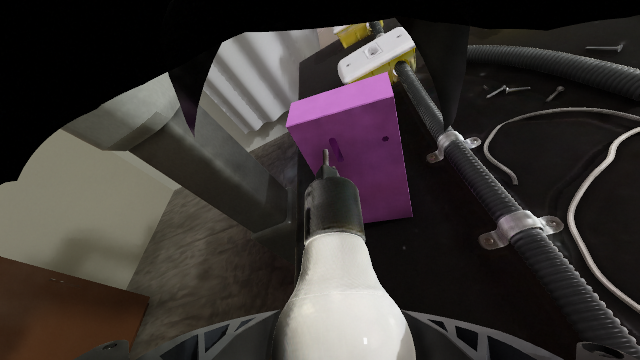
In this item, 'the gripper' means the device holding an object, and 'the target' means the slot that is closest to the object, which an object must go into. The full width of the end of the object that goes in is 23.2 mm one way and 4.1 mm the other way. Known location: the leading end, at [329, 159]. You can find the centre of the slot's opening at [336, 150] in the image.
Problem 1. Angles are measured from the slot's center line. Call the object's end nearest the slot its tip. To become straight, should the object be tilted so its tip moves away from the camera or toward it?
It should be tilted so its tip moves away from the camera.
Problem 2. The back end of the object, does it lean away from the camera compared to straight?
Yes
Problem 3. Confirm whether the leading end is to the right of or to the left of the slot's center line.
left
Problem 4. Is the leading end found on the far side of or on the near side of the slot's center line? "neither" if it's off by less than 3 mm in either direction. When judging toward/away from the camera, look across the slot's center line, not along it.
far side
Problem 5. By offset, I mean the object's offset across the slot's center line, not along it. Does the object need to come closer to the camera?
Yes.
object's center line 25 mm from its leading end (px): [331, 187]
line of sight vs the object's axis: 47°
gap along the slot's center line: 3.5 mm
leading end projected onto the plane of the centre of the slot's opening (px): [329, 155]
